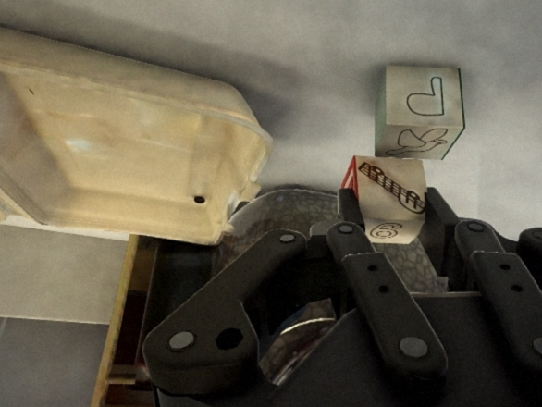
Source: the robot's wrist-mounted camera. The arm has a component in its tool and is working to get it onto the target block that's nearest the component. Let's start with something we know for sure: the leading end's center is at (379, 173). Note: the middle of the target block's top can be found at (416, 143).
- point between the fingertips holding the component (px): (385, 210)
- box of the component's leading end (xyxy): [341, 154, 422, 188]
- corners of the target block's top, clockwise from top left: (385, 123), (466, 127), (442, 160), (374, 157)
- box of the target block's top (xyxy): [374, 123, 466, 160]
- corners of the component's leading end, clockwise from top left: (353, 154), (422, 159), (402, 188), (341, 185)
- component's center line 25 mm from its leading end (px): (384, 223)
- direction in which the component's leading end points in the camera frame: [0.00, -0.88, 0.47]
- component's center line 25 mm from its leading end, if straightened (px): (380, 225)
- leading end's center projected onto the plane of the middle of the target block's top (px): (379, 161)
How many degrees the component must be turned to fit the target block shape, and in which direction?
6° counterclockwise
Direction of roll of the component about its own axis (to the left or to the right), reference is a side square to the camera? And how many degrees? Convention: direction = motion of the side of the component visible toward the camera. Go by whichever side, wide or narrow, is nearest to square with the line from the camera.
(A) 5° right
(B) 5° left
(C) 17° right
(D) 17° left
C
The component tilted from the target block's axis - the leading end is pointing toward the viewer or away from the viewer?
away
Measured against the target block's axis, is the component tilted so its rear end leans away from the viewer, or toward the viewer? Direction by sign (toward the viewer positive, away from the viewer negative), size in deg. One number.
4
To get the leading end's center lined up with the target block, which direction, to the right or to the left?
right
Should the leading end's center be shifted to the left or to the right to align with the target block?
right
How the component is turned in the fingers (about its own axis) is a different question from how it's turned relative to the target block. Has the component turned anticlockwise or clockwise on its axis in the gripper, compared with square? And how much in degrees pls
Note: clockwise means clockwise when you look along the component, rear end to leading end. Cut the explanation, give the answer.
clockwise, 7°
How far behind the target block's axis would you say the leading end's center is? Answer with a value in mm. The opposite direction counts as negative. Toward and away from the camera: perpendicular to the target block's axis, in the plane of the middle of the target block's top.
15.6
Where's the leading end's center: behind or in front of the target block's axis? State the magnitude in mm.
behind, 15.6 mm
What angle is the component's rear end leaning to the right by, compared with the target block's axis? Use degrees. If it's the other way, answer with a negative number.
4
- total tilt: 6°
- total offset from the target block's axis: 22.6 mm
